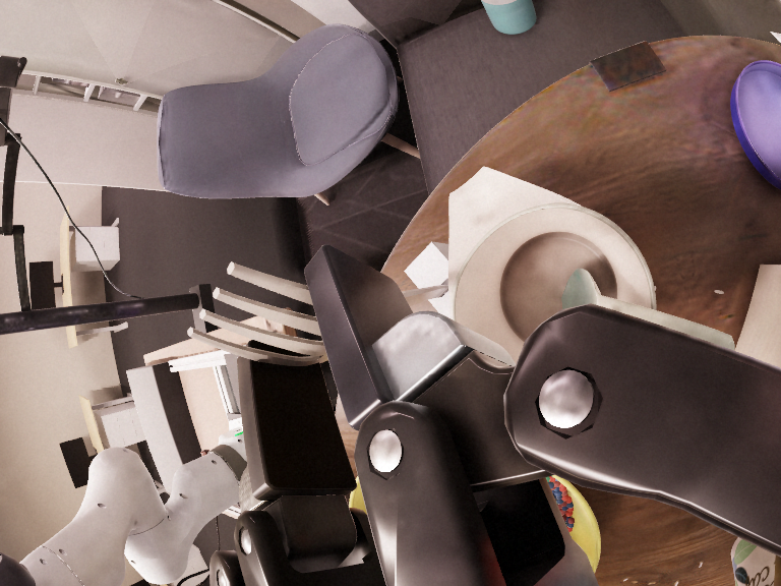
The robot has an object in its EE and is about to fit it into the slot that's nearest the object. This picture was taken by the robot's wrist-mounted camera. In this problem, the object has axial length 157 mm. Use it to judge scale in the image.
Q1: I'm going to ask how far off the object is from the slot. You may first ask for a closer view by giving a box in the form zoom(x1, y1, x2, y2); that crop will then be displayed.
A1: zoom(390, 210, 500, 320)
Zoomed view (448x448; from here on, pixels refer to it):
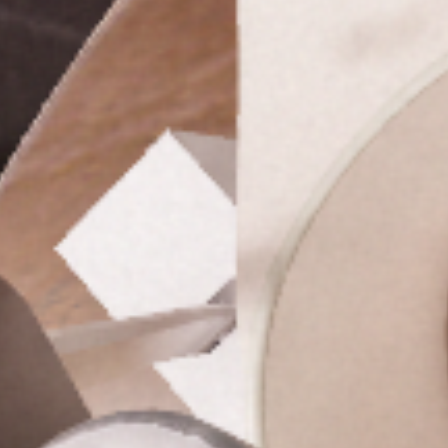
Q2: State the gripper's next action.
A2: Swing the object's back end 8° farther from the camera, pivoting on its leading end. Move the object 2 mm up in the image. Then guide it straight in.
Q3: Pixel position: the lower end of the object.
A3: [213, 330]
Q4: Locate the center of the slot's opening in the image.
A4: [219, 316]
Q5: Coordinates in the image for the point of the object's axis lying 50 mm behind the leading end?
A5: [111, 358]
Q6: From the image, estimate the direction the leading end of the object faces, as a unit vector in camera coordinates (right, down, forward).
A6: [0.37, -0.07, 0.93]
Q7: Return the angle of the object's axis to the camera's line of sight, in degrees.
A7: 13°
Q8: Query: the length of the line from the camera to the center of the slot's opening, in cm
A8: 20.6 cm
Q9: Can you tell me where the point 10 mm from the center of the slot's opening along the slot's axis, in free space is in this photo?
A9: [194, 320]
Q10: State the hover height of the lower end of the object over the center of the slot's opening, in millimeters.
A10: 3 mm
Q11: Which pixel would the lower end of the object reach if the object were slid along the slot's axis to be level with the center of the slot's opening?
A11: [221, 328]
